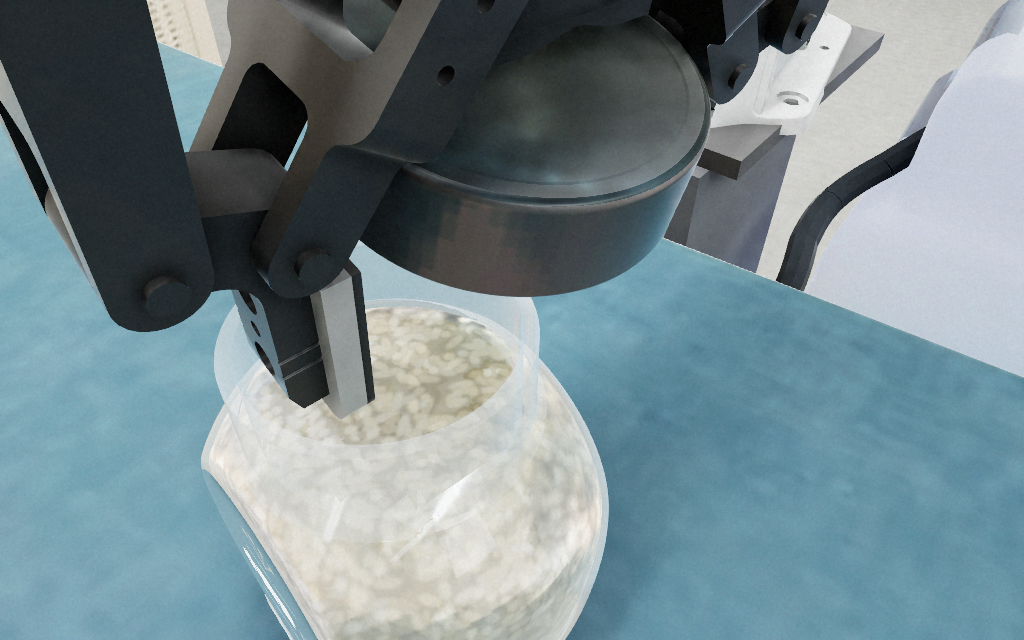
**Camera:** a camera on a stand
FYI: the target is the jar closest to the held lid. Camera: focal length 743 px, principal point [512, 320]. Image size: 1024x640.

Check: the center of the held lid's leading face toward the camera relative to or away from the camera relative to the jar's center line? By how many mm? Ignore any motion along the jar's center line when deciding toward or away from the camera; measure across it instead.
Away, 12.8 mm
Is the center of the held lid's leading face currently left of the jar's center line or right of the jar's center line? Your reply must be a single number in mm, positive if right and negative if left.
23.9
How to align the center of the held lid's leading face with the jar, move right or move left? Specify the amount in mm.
Left, 23.9 mm
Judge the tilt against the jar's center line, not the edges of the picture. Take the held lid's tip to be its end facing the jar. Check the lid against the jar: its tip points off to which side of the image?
Left
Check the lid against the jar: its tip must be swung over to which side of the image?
Right
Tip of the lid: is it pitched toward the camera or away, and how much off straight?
Away, 11°
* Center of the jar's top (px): [380, 329]
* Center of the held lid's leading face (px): [497, 155]
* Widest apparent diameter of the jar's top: 326 px
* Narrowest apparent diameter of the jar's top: 219 px
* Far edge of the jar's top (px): [381, 234]
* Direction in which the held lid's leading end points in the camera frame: [-0.18, 0.60, 0.78]
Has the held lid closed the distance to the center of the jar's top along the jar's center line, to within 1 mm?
No
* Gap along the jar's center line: 28.2 mm
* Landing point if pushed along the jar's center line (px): [498, 277]
